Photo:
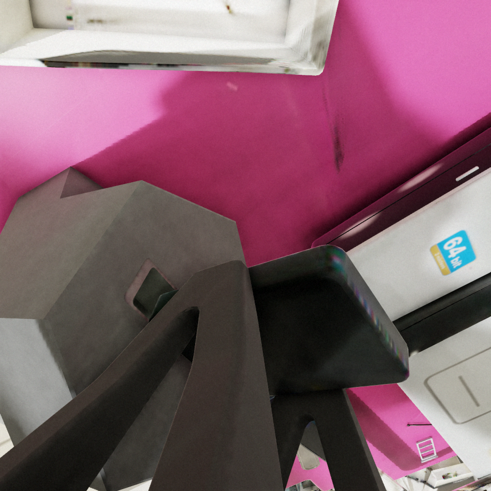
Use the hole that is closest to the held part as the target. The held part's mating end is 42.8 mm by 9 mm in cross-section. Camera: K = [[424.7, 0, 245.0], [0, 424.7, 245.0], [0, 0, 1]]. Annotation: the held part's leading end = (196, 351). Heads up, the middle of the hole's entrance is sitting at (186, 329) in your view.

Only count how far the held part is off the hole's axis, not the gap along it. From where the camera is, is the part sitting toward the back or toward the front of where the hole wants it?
front
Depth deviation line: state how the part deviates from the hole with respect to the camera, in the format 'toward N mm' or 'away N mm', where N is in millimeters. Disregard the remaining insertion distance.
toward 5.0 mm
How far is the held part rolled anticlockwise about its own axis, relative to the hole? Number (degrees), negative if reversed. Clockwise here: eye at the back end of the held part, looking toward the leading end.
-1.5
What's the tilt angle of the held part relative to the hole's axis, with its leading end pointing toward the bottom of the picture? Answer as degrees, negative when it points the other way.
+11.3
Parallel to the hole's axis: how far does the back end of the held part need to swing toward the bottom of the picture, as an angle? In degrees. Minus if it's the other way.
+11.3
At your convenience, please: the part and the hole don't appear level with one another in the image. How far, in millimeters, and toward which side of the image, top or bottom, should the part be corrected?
Toward the top, 6.4 mm
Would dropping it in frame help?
No
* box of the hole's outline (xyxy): [131, 265, 228, 383]
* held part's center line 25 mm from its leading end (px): (268, 337)
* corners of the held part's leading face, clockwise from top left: (155, 297), (239, 373), (233, 399), (143, 324)
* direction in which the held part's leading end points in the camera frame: [-0.81, 0.27, 0.53]
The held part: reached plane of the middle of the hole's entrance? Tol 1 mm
no
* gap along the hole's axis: 9.0 mm
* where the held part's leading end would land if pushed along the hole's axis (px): (173, 349)
